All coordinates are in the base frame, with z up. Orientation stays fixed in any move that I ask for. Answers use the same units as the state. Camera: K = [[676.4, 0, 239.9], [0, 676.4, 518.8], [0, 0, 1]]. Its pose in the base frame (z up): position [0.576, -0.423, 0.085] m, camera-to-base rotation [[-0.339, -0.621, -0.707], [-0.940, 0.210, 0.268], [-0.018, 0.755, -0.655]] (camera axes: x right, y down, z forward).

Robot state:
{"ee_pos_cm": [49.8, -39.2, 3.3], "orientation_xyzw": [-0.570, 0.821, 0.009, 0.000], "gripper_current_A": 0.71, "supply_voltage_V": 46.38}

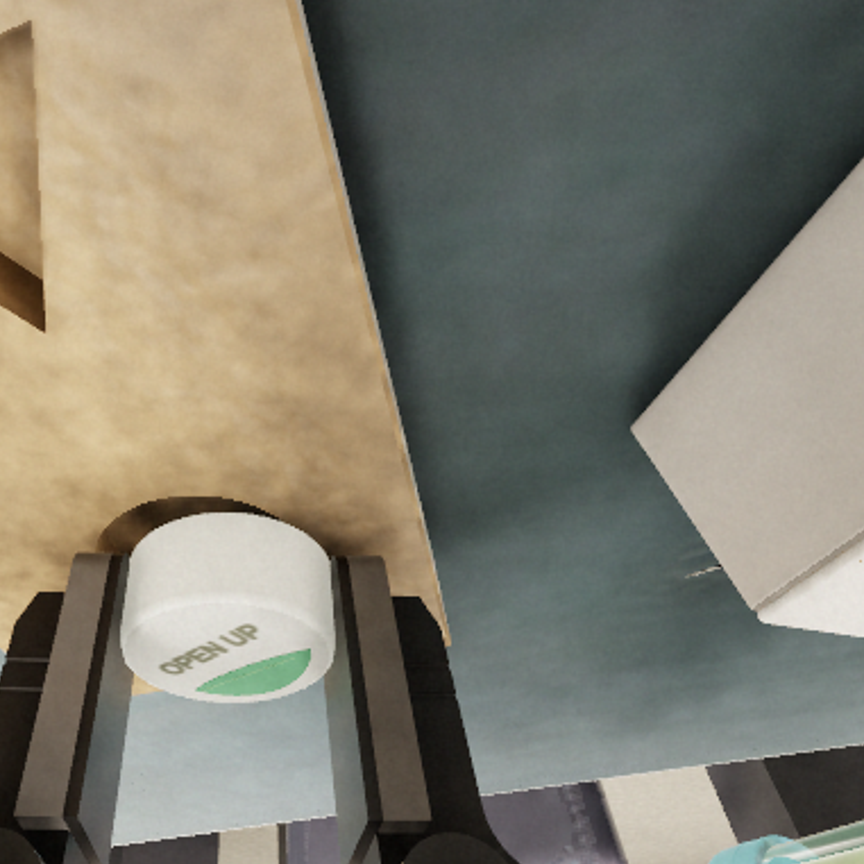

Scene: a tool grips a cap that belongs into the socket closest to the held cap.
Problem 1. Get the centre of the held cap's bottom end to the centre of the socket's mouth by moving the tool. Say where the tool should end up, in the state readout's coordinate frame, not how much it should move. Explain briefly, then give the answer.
Now at [49.8, -39.2, 3.3]
Move by [0.1, 0.4, -0.2]
x: 49.8 + 0.1 = 49.9
y: -39.2 + 0.4 = -38.8
z: 3.3 - 0.2 = 3.1
Answer: [49.9, -38.8, 3.1]
